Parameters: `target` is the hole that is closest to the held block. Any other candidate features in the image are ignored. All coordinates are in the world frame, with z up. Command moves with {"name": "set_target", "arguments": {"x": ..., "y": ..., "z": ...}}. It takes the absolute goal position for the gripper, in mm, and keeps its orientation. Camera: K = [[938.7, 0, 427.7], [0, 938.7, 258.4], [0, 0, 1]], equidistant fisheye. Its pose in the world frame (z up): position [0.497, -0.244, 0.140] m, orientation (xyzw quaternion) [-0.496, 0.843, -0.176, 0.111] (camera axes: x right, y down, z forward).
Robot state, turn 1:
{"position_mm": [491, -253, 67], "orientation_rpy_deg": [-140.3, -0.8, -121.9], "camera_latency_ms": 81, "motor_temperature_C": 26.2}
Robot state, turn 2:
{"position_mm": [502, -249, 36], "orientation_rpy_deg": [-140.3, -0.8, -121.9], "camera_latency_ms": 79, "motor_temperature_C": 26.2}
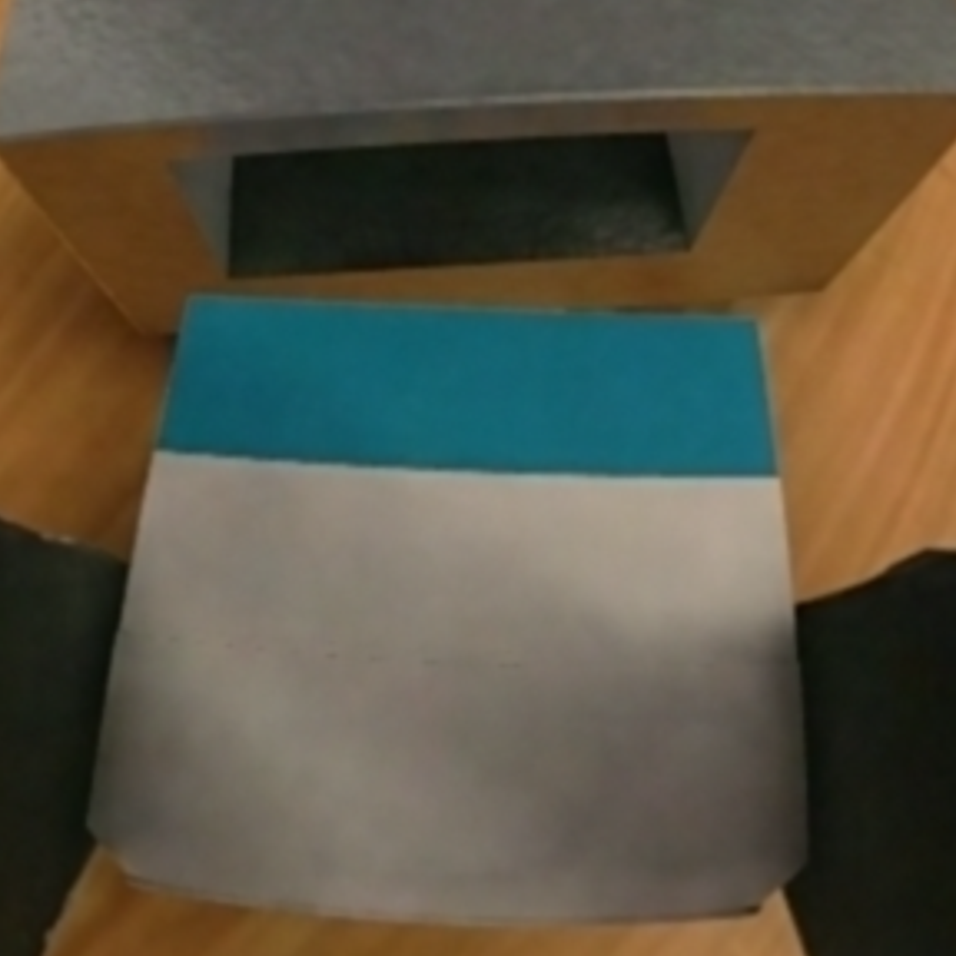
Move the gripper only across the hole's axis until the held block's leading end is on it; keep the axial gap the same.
{"name": "set_target", "arguments": {"x": 502, "y": -249, "z": 43}}

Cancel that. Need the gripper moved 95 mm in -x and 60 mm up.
{"name": "set_target", "arguments": {"x": 407, "y": -249, "z": 96}}

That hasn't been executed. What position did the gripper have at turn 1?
[491, -253, 67]
